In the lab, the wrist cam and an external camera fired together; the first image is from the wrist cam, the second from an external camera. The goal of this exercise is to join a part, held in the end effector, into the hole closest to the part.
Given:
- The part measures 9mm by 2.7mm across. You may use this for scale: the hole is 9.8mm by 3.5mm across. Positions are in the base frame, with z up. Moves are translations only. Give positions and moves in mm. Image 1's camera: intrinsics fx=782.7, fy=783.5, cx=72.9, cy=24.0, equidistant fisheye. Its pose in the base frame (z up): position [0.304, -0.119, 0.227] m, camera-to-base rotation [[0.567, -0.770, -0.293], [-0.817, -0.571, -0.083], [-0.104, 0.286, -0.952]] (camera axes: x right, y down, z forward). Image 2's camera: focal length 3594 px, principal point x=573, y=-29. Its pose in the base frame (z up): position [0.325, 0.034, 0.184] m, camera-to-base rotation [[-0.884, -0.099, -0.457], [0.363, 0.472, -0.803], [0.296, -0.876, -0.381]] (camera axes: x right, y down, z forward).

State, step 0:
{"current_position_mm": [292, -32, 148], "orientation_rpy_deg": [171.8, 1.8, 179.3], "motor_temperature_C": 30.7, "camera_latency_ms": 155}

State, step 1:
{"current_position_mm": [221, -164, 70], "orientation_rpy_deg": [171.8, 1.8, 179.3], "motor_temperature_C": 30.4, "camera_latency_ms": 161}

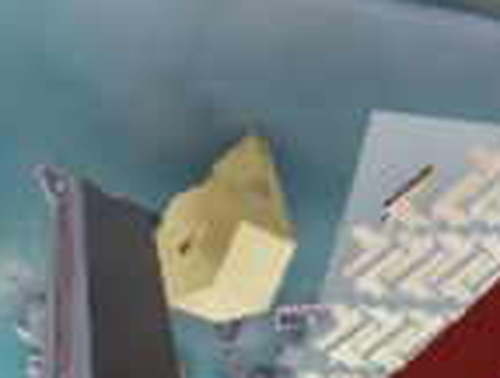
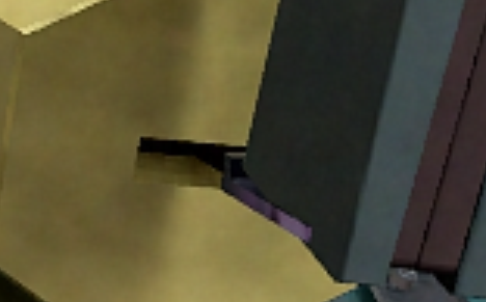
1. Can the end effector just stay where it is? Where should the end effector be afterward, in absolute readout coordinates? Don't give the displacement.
[221, -164, 70]
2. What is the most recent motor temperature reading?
30.4 C
